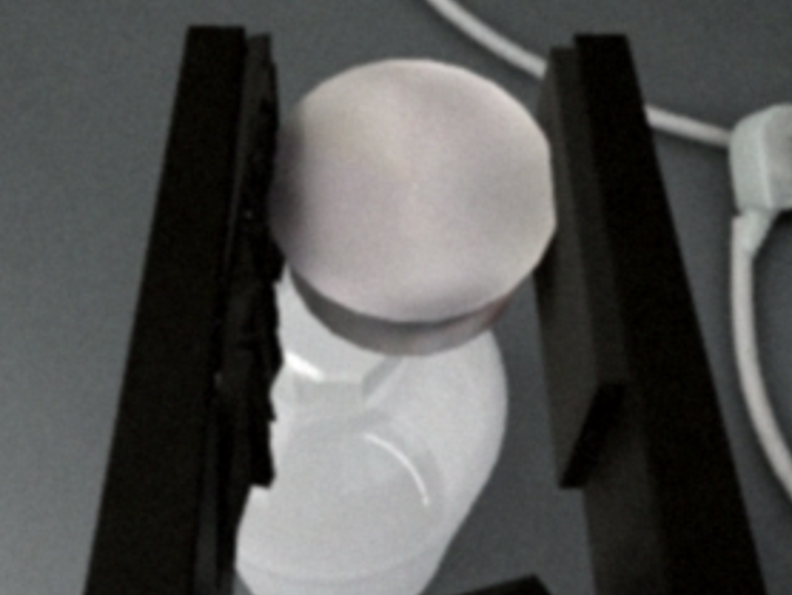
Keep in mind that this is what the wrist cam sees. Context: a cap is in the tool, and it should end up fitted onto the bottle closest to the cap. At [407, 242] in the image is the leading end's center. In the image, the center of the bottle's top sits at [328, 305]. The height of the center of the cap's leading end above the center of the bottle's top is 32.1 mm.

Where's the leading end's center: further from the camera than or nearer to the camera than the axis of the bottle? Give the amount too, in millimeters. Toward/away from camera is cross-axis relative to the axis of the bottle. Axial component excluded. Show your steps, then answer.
Leading end at [407, 242], bottle at [328, 305]
Gap along the axis ≈ 32.1 mm
Pushed straight on, it lands at [398, 325]
Its miss has a component of 19.2 px nearer to the camera
Scale that way ≈ 5.97 px/mm
Offset = 19.2 / 5.97 = 3.2 mm
Answer: Nearer, 3.2 mm

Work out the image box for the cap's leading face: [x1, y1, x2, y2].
[285, 138, 527, 357]

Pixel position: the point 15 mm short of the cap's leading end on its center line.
[412, 188]

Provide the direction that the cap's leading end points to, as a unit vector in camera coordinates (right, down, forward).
[-0.11, 0.44, 0.89]

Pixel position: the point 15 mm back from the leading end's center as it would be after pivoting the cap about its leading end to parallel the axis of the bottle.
[413, 190]
